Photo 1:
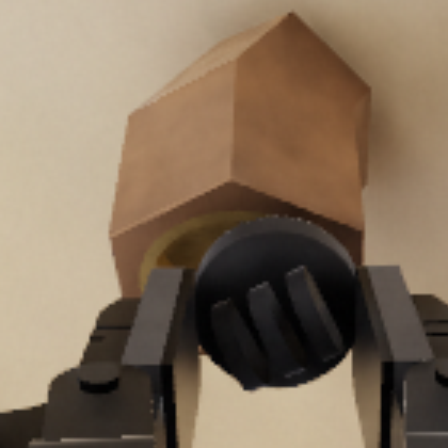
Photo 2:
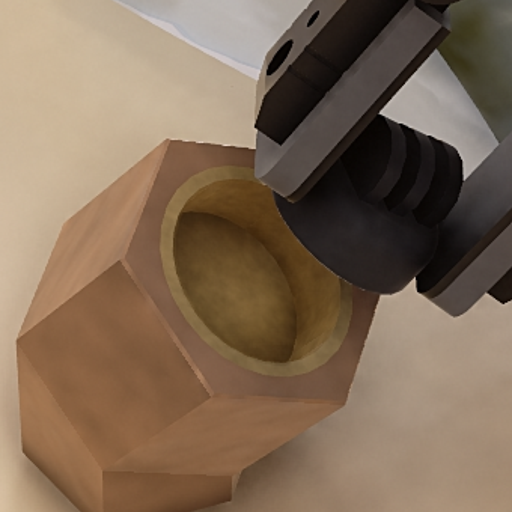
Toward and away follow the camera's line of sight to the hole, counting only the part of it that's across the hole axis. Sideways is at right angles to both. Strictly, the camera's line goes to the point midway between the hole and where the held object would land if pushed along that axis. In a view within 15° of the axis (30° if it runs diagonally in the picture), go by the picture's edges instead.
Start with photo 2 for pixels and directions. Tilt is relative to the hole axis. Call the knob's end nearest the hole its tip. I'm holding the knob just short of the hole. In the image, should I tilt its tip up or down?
Up
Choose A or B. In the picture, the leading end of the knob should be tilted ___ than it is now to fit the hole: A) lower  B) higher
B
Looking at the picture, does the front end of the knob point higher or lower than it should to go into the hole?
lower
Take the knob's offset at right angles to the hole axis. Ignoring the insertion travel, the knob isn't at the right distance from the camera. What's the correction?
Bring it closer to the camera.
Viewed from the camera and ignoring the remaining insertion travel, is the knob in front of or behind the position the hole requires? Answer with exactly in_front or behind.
behind
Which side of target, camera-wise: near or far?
Far.
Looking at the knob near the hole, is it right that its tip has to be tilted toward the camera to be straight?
No
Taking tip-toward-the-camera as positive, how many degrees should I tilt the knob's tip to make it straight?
-22 degrees
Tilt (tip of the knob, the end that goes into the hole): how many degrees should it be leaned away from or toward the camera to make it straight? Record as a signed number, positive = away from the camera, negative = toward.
22°
